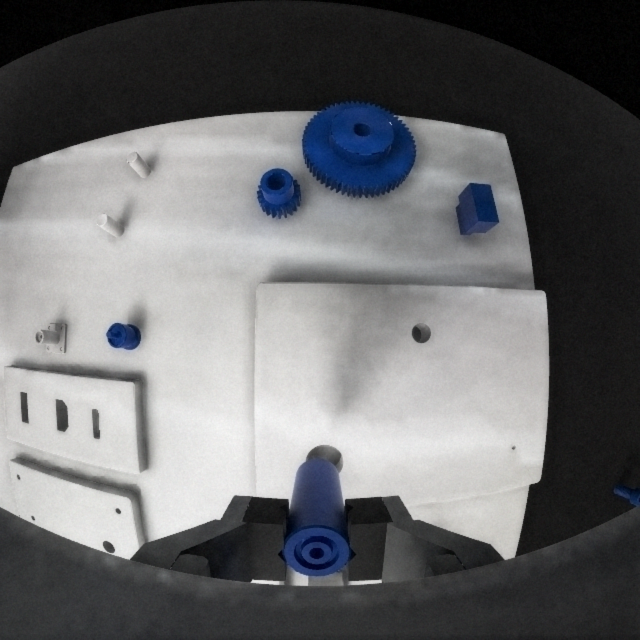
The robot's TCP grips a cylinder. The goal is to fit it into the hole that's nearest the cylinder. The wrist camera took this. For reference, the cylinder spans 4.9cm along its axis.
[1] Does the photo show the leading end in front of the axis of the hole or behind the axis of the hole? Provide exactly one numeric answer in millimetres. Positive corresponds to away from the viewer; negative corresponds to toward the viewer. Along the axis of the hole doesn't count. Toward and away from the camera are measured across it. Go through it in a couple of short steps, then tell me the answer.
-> Leading end at (317, 477), hole at (324, 462)
Gap along the axis ≈ 26.4 mm
Pushed straight in, it lands at (317, 457)
Its miss has a component of 5.8 px toward the viewer
Scale that way ≈ 2.07 px/mm
Offset = 5.8 / 2.07 = 2.8 mm
Final answer: -2.8
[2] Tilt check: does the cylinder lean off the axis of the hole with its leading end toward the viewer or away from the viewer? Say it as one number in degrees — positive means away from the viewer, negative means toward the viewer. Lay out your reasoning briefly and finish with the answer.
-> Leading end at (317, 477)
30 mm back along its center line: (317, 516)
If it were straight, that would be at (317, 514)
The difference has a component of 1.9 px away from the viewer
At about 2.95 px/mm, that's 1.9 / 2.95 = 0.6 mm
Its rear end leans asin(0.6 / 30) = 1° that way, so its leading end points toward the viewer
Final answer: -1
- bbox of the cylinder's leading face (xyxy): [295, 458, 339, 496]
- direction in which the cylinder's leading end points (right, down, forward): [0.00, 0.09, 1.00]
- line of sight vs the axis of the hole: 19°
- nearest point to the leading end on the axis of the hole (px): (326, 484)
